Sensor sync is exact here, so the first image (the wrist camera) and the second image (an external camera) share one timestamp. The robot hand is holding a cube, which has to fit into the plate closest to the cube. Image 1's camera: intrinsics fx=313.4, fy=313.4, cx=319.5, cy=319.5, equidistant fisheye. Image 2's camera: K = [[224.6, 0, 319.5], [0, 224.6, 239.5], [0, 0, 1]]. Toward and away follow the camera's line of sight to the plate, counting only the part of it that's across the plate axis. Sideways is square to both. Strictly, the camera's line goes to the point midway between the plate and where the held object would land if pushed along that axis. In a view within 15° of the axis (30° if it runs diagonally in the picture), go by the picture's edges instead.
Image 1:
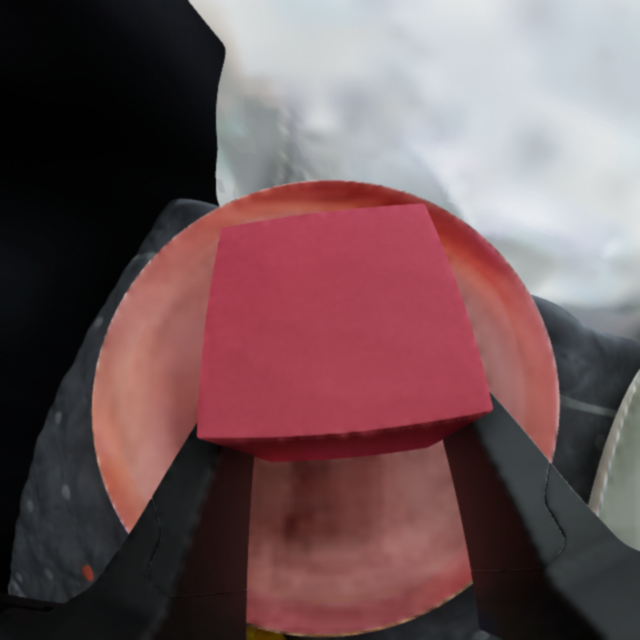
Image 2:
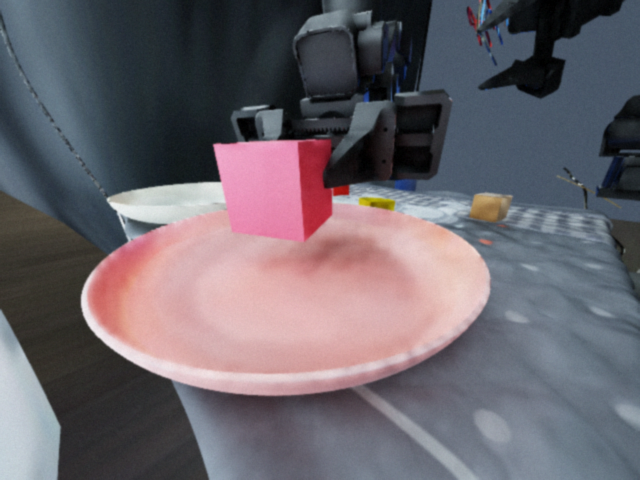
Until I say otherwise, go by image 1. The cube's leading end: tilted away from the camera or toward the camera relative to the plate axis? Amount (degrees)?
Toward, 4°

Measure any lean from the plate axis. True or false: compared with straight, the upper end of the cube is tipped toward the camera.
False

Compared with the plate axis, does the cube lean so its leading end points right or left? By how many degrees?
Left, 2°

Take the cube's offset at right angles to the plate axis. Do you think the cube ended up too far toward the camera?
Yes

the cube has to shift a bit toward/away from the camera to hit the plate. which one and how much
away, 10.8 mm
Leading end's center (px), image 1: [342, 383]
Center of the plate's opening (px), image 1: [302, 369]
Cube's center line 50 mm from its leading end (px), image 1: [331, 301]
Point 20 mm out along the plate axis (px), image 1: [291, 350]
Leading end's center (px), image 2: [286, 223]
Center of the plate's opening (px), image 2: [299, 233]
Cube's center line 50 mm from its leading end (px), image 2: [278, 142]
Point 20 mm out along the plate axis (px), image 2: [298, 202]
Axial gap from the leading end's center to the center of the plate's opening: 0.0035 m
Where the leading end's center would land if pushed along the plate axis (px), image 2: [286, 228]
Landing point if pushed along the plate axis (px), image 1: [343, 385]
